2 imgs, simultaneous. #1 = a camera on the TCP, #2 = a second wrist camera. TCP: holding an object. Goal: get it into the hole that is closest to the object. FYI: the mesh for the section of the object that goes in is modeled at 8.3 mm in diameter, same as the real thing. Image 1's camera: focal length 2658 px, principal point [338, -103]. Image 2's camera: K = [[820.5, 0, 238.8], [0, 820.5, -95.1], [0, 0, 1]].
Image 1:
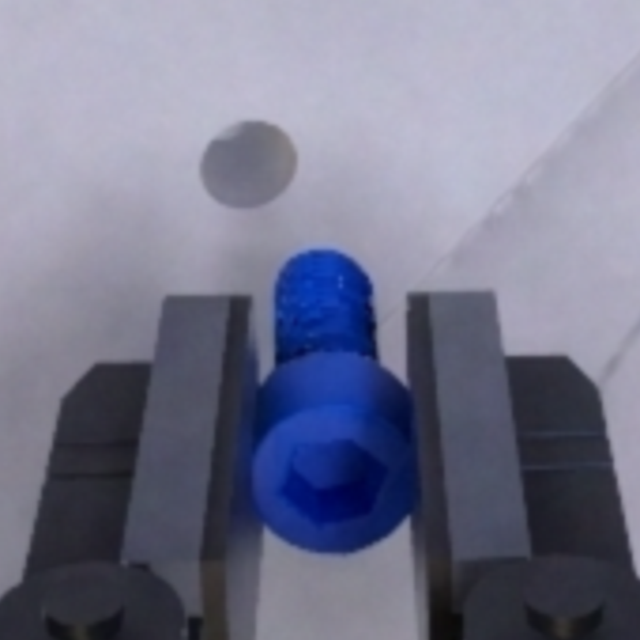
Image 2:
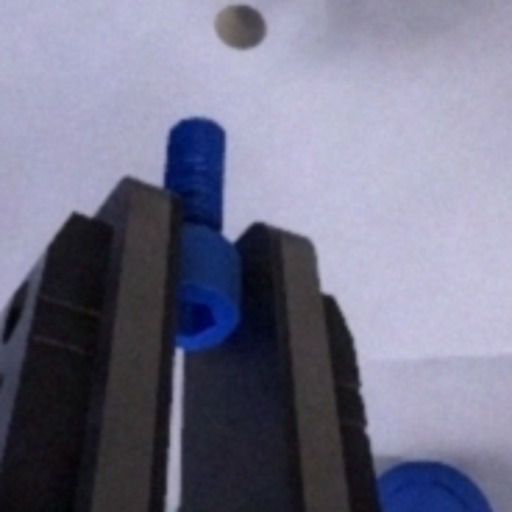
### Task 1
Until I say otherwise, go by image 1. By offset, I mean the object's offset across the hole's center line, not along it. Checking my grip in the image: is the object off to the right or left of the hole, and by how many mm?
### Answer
Right, 2 mm
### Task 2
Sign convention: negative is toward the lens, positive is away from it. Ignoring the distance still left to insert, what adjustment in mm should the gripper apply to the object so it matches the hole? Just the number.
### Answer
2
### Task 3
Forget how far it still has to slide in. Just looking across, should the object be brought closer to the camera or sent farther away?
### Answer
farther away
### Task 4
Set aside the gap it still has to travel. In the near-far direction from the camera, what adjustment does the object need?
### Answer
Move it farther from the camera.
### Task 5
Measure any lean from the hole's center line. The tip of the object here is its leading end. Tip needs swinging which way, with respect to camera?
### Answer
Toward the camera.
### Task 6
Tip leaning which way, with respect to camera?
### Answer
Away from the camera.
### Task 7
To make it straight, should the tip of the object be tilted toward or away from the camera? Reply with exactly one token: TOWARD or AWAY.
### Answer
TOWARD
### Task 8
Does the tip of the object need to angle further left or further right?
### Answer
Further left
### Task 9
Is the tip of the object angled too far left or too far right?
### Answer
Too far right
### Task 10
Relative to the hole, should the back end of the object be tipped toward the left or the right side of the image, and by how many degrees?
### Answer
Toward the right side, 9 degrees
